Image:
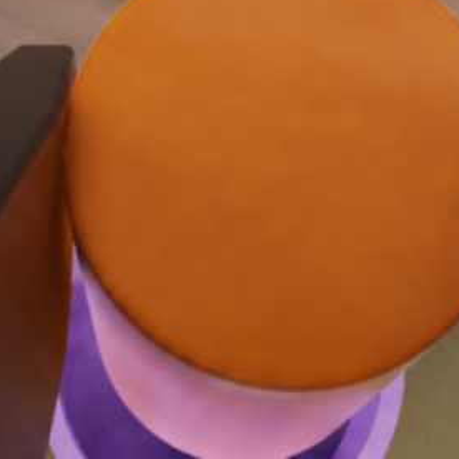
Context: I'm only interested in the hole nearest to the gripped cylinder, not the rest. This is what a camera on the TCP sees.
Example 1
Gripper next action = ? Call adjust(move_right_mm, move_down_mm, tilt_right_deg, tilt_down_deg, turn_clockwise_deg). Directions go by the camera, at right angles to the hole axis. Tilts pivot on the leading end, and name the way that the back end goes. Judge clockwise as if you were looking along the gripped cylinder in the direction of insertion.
adjust(-1.5, 4.5, 2, 6, 0)
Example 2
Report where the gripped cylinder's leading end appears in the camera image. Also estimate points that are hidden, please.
[240, 306]
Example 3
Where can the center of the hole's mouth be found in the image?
[220, 355]
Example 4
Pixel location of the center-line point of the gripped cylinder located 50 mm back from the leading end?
[278, 184]
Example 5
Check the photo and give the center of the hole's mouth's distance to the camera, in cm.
15.9 cm
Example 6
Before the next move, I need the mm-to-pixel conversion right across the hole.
9.8
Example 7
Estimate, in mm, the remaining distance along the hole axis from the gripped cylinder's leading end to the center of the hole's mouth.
Can't tell exactly when looking along the axis: about 3 to 20 mm. A side view would help.
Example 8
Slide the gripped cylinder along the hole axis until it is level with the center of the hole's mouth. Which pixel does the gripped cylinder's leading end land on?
[235, 309]
